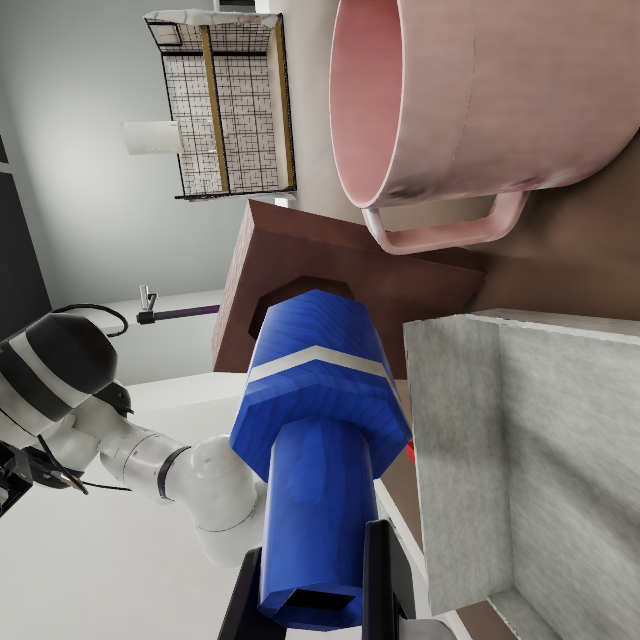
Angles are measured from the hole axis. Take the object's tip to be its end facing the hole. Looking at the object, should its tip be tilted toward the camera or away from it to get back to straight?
toward
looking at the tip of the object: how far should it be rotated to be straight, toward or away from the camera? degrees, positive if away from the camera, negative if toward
-11°
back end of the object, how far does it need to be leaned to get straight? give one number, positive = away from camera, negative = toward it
+11°
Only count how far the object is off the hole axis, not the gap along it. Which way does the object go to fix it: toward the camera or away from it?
Away from the camera, 12 mm.
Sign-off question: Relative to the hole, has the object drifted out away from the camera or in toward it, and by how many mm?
In toward the camera, 12 mm
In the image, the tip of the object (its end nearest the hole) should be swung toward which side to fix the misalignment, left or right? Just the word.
left
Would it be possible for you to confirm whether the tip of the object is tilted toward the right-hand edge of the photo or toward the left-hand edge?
It is tilted toward the right-hand edge.
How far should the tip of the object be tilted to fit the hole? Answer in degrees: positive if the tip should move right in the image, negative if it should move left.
-11°
